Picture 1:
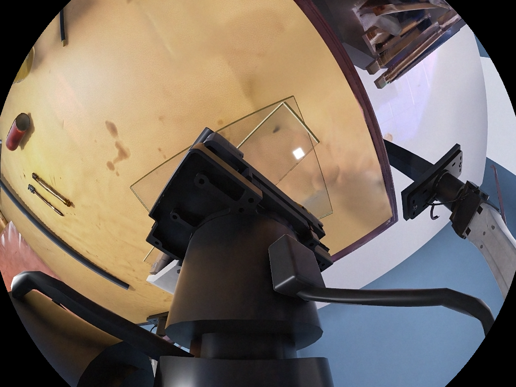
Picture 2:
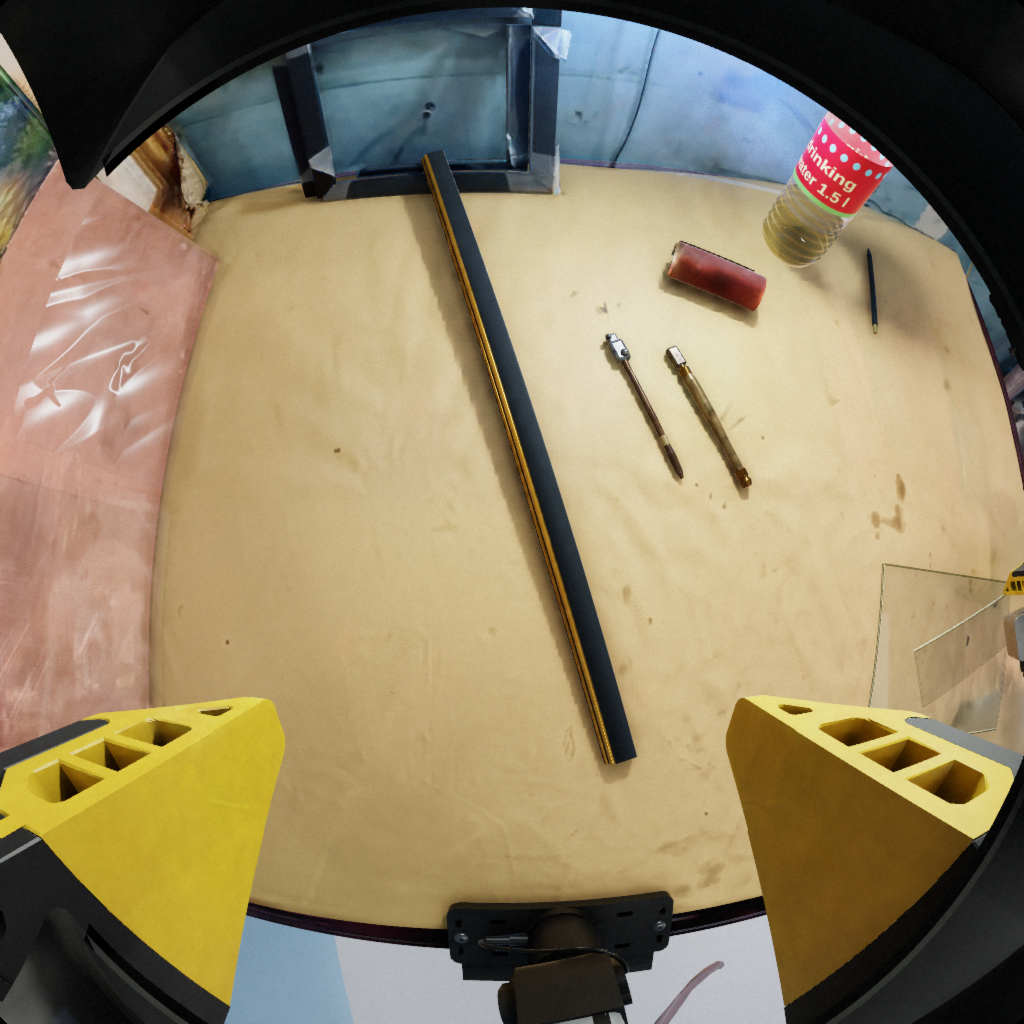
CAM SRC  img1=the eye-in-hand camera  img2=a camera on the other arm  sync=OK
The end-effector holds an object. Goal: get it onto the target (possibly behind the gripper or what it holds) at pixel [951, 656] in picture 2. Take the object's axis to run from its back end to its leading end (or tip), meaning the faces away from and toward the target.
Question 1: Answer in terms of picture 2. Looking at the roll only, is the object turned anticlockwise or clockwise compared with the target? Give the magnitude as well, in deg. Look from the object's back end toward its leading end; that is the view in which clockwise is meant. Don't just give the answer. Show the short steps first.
Across its leading end, its midline runs from [984, 607] to [991, 659]
Matched to the target, that would run from [988, 606] to [986, 660]
So it's rolled about 20° anticlockwise
Answer: anticlockwise, 20°
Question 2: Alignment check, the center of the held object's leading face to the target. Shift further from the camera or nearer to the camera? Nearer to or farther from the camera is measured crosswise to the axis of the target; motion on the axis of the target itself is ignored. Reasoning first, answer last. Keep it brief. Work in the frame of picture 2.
Picture 2: leading end at [988, 633], target at [951, 656]
Picture 1: leading end at [211, 215], target at [232, 201]
Let g be the gap along the axis, d the offset away from picture 2's camera, and s the offset downward in picture 2
s ≈ -25.9 mm
In picture 2 it looks 40.6 mm out along the axis: 0.77 g + 0.63 d + 0.02 s = 40.6
In picture 1 it looks 17.1 mm out along the axis: 0.53 g - 0.46 d + 0.71 s = 17.1
Solving: g = 60.0 mm, d = -8.0 mm
Answer: further
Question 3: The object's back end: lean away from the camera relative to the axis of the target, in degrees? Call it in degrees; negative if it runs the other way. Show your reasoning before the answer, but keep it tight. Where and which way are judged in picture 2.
If it were straight, the object would be seen about 55° from end-on
It's seen about 57° from end-on
Its back end leans 57 - 55 = 2° further from the camera, so its leading end points nearer to the camera
Answer: +2
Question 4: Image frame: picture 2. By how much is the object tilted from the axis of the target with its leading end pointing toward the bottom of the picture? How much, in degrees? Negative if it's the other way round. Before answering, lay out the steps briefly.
Leading end at [988, 633]
10 mm back along its center line: [995, 632]
If it were straight, that would be at [995, 633]
The difference has a component of 0.5 px toward the top of the picture
At about 1.0 px/mm, that's 0.5 / 1.0 = 0.5 mm
Its back end leans asin(0.5 / 10) = 3° that way, so its leading end points toward the bottom of the picture
Answer: +3
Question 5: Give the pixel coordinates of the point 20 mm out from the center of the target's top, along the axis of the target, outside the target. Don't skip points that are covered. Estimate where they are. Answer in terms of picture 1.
[231, 209]
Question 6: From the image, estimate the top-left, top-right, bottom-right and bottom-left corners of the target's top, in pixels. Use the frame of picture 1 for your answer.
[129, 186], [293, 94], [333, 212], [198, 265]
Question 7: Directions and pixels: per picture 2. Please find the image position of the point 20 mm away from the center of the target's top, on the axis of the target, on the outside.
[963, 657]
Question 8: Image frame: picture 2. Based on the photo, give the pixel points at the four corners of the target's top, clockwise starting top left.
[882, 562], [1010, 581], [996, 730], [860, 747]
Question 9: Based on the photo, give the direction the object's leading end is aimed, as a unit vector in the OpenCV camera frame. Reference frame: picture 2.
[-0.04, 0.23, 0.97]
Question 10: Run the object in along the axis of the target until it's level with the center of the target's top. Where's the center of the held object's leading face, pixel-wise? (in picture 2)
[949, 633]
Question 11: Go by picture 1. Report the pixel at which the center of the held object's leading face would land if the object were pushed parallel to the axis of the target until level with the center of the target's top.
[217, 188]
